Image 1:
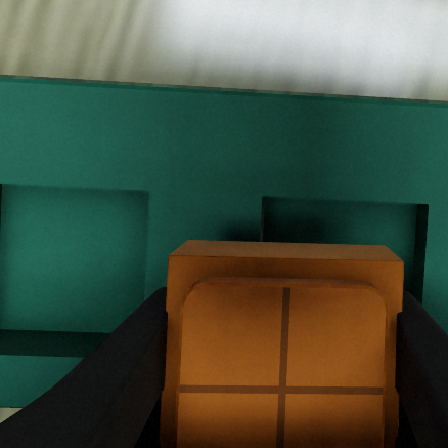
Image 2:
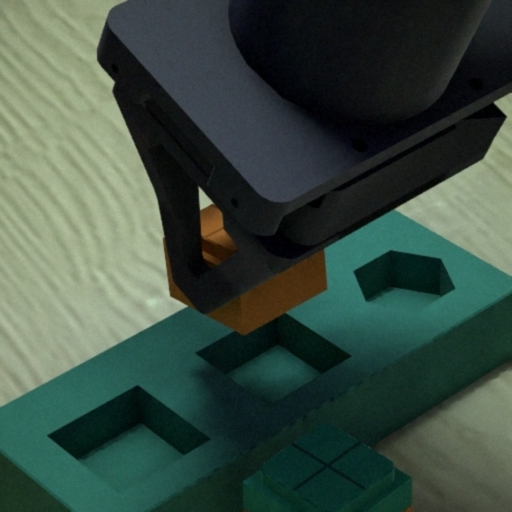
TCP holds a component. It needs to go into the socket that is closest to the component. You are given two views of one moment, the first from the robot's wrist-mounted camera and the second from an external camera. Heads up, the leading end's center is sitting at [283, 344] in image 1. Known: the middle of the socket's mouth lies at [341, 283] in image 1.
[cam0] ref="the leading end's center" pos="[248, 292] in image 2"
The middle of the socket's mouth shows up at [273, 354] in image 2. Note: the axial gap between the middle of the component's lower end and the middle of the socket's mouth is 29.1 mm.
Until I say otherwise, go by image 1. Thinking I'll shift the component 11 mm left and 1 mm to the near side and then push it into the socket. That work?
Not yet. That move goes the wrong way. Tilt the component's back end 6° to the far side, pivoting on its leading end. Move the component 11 mm right and 1 mm to the near side. Then guide it straight in.
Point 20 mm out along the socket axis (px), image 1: [346, 314]
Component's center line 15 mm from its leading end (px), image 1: [282, 370]
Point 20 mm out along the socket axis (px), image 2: [271, 300]
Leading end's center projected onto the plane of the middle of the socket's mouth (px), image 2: [251, 373]
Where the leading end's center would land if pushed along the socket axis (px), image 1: [287, 292]
